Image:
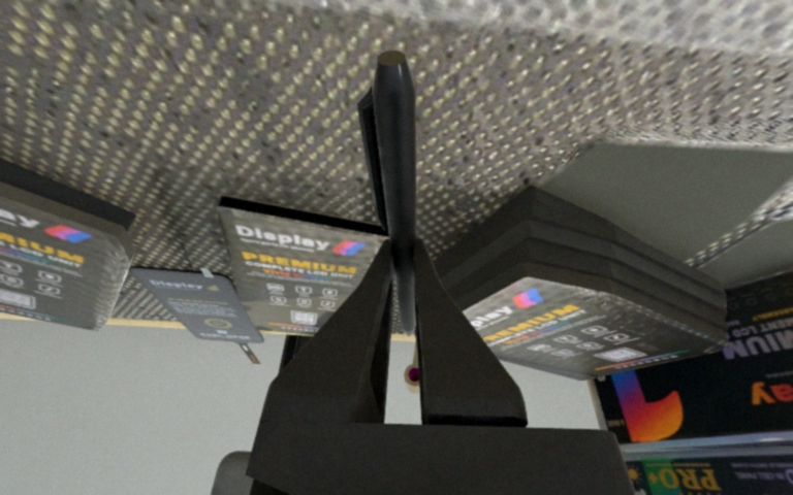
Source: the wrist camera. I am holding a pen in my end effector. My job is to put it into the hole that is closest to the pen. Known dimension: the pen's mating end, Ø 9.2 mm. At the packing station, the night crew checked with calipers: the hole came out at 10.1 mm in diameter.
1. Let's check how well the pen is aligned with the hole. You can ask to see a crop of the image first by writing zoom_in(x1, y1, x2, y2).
zoom_in(360, 280, 470, 390)
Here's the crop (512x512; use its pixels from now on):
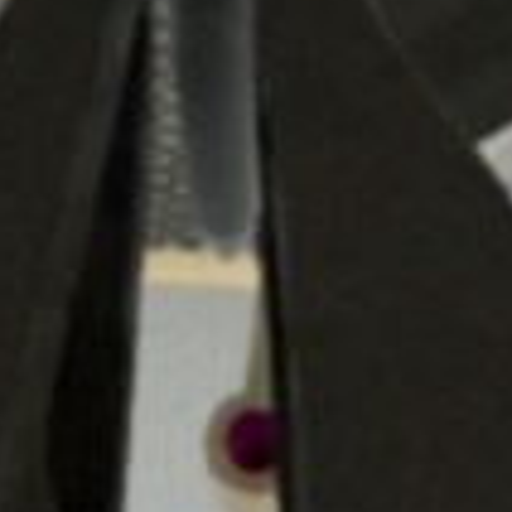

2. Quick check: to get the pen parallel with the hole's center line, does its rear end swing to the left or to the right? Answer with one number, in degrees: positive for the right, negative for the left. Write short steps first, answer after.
Leading end at x=227, y=258
50 mm back along its center line: x=218, y=107
If it were straight, that would be at x=212, y=99
The difference has a component of 5.8 px to the right
At about 9.15 px/mm, that's 5.8 / 9.15 = 0.6 mm
Its rear end leans asin(0.6 / 50) = 1° that way, so its leading end points to the left
So: -1

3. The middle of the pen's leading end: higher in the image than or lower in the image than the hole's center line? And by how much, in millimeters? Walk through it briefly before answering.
Leading end at x=227, y=258, hole at x=256, y=440
Gap along the axis ≈ 87.9 mm
Pushed straight in, it lands at x=243, y=428
Its miss has a component of 13.1 px toward the top of the picture
Scale that way ≈ 5.75 px/mm
Offset = 13.1 / 5.75 = 2.3 mm
So: 2.3 mm higher

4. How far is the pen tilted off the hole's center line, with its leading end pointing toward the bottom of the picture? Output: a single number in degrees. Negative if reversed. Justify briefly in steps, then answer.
Leading end at x=227, y=258
50 mm back along its center line: x=218, y=107
If it were straight, that would be at x=212, y=99
The difference has a component of 7.9 px toward the bottom of the picture
At about 8.4 px/mm, that's 7.9 / 8.4 = 0.9 mm
Its rear end leans asin(0.9 / 50) = 1° that way, so its leading end points toward the top of the picture
So: -1

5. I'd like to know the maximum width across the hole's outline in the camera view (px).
58

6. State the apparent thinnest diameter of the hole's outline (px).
55

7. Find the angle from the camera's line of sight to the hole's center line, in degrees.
14

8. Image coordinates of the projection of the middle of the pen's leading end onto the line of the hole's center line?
x=243, y=274
